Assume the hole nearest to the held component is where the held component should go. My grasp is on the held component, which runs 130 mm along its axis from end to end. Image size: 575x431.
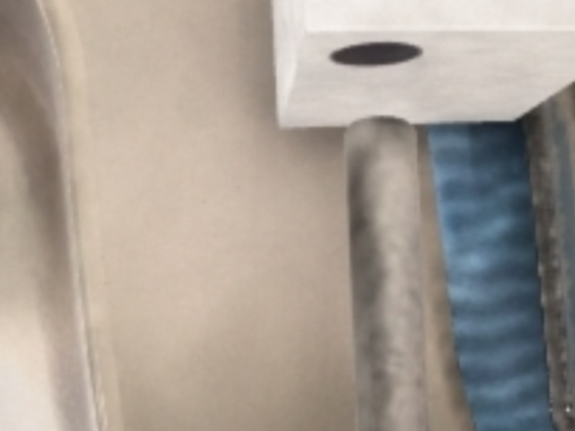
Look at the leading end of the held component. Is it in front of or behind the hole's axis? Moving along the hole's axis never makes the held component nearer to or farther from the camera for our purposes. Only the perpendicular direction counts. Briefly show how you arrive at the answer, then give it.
Leading end at [379, 122], hole at [375, 54]
Gap along the axis ≈ 7.6 mm
Pushed straight in, it lands at [375, 69]
Its miss has a component of 15.1 px away from the viewer
Scale that way ≈ 1.83 px/mm
Offset = 15.1 / 1.83 = 8.3 mm
Final answer: Behind
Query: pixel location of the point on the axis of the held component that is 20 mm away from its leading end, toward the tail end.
[387, 262]
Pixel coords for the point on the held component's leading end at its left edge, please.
[343, 124]
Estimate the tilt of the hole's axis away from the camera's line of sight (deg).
75°
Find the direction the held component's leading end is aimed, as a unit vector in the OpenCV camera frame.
[-0.06, -0.99, 0.11]
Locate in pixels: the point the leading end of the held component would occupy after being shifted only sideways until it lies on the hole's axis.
[379, 110]
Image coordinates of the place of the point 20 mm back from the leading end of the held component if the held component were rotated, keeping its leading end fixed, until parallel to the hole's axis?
[388, 263]
